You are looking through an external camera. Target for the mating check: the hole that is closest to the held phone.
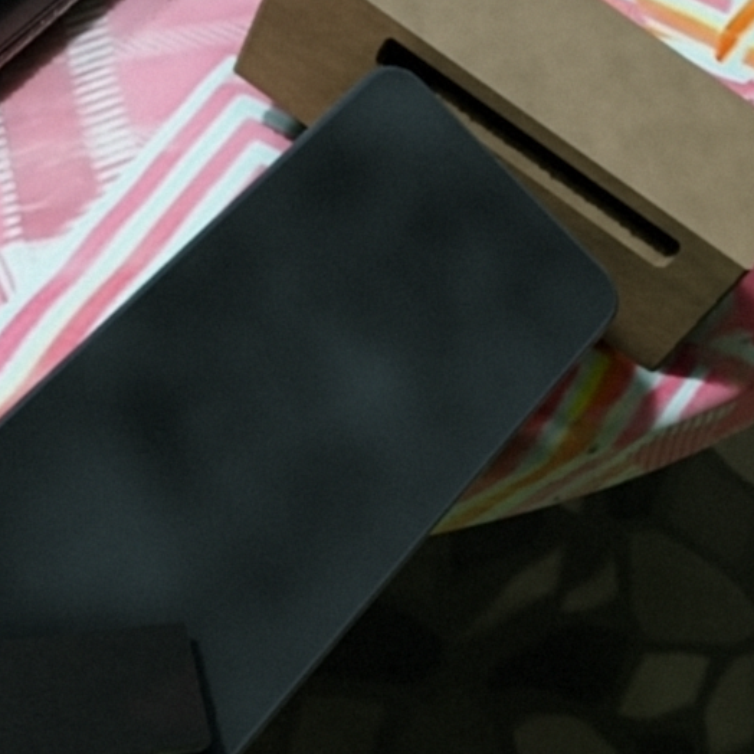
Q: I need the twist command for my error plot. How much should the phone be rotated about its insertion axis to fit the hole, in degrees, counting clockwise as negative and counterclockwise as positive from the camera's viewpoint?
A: 8°
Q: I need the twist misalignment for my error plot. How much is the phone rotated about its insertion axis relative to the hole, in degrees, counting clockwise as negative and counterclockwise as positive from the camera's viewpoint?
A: -8°
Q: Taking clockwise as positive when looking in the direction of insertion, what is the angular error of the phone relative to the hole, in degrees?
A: 8°
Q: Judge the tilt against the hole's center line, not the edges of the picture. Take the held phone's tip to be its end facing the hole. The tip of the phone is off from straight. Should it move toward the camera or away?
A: toward
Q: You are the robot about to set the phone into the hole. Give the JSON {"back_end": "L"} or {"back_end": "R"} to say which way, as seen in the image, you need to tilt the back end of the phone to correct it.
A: {"back_end": "R"}
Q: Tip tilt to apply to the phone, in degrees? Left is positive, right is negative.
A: +7°
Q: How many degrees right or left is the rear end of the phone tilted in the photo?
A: 7° left.
